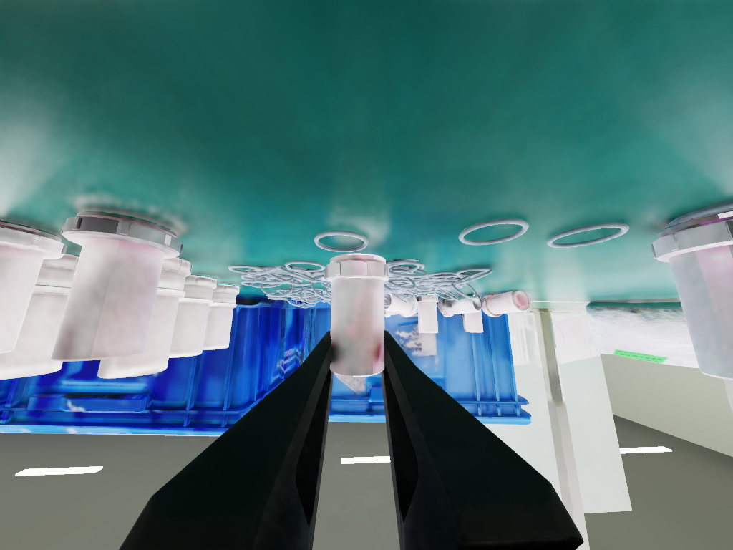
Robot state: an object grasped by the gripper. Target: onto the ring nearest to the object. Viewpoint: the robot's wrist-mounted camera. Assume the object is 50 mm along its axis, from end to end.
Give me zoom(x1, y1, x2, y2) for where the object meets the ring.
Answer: zoom(240, 190, 450, 400)
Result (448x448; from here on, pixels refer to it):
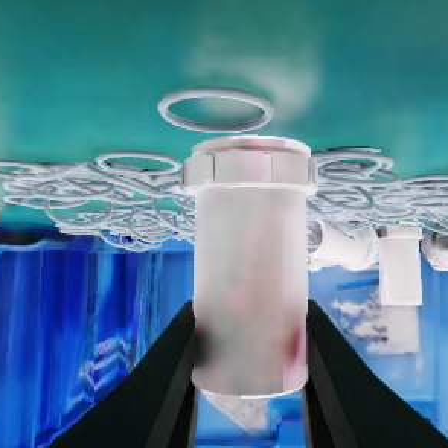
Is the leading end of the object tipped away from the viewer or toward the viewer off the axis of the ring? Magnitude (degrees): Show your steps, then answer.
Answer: If it were straight, the object would be seen about 74° from end-on
It's seen about 78° from end-on
Its rear end leans 78 - 74 = 4° away from the viewer, so its leading end points toward the viewer
Answer: 4° toward
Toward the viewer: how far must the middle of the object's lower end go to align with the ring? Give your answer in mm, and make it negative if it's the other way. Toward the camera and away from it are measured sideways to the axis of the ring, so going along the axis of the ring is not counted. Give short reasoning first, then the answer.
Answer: Leading end at [251, 147], ring at [216, 115]
Gap along the axis ≈ 4.6 mm
Pushed straight on, it lands at [252, 128]
Its miss has a component of 11.9 px away from the viewer
Scale that way ≈ 1.49 px/mm
Offset = 11.9 / 1.49 = 8.0 mm
Answer: 8.0
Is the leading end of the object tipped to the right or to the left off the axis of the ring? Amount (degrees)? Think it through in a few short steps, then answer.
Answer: Leading end at [251, 147]
50 mm back along its center line: [250, 378]
If it were straight, that would be at [248, 383]
The difference has a component of 2.0 px to the right
At about 4.79 px/mm, that's 2.0 / 4.79 = 0.4 mm
Its rear end leans asin(0.4 / 50) = 0° that way
Answer: 0°
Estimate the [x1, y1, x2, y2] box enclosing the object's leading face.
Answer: [192, 134, 310, 158]
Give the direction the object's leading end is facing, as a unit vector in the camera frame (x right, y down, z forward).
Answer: [0.00, -0.99, 0.13]
